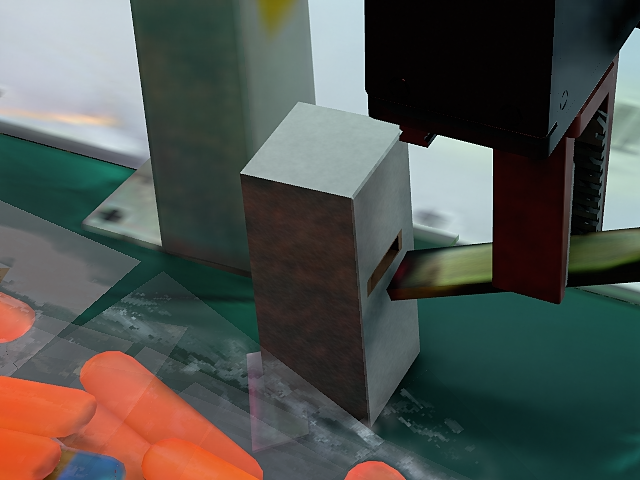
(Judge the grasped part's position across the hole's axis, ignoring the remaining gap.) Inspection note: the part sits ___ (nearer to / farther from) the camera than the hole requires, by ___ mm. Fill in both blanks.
Farther from, 3 mm

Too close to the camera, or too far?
Too far.

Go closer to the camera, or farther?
Closer.

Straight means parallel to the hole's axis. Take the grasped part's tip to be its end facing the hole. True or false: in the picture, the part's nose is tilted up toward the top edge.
False

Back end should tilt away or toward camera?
away

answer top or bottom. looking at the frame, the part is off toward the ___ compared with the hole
bottom
